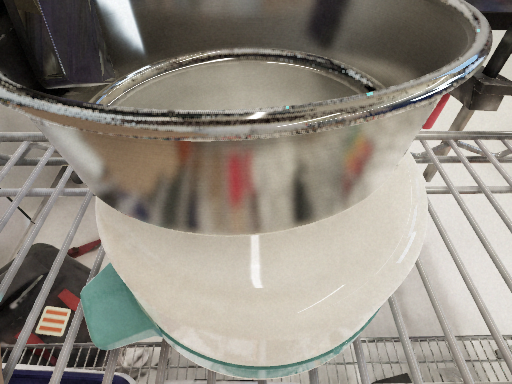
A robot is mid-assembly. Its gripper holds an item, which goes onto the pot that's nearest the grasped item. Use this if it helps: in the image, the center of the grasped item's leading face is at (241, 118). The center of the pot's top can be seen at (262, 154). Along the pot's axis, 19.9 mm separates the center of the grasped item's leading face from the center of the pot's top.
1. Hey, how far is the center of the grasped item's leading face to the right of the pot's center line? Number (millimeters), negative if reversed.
-7.1
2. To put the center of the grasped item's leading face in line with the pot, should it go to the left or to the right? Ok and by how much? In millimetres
Right, 7.1 mm
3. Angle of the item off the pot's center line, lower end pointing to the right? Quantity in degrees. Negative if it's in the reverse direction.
+1.8
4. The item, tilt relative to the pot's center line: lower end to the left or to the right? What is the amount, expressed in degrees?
Right, 1.8°
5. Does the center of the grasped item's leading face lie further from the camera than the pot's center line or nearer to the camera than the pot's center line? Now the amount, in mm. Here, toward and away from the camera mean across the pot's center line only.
Nearer, 6.5 mm
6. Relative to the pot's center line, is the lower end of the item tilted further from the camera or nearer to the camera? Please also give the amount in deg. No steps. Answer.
Nearer, 4.9°
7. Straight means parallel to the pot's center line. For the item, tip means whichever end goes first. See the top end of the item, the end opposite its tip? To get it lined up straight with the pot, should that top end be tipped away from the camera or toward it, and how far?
Toward the camera, 4.9 degrees.
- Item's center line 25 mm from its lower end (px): (235, 23)
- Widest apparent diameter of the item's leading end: 316 px
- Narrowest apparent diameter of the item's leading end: 178 px
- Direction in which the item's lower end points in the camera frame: [0.02, 0.71, 0.71]
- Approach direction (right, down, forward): [-0.01, 0.64, 0.77]
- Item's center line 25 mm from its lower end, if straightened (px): (238, 26)
